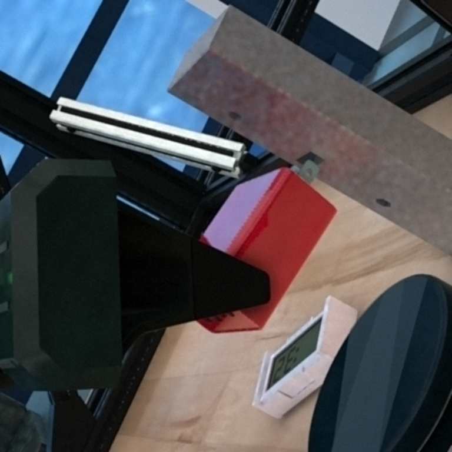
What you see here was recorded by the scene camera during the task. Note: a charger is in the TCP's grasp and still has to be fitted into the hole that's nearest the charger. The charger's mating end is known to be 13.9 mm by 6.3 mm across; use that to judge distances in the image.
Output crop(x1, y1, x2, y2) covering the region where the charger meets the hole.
crop(200, 130, 410, 340)
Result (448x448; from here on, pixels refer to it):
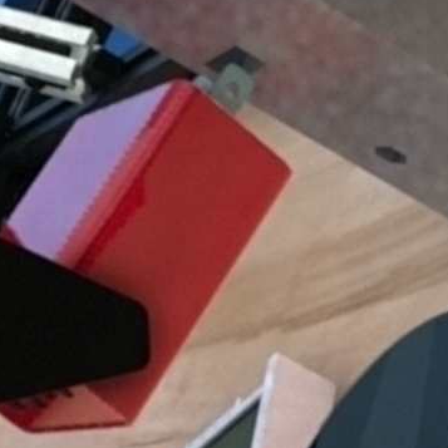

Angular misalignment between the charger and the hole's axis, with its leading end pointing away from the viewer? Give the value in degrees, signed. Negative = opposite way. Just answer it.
2

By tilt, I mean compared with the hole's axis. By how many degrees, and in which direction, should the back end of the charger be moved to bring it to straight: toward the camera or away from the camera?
2°, away from the camera

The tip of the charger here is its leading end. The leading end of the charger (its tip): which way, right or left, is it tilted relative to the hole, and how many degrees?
Right, 9°

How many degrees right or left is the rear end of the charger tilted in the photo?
9° left.
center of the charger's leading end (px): [226, 78]
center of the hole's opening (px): [235, 64]
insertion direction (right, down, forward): [0.40, -0.86, 0.31]
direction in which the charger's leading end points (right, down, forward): [0.53, -0.78, 0.34]
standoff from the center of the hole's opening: 3.2 mm
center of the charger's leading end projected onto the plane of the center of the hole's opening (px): [233, 63]
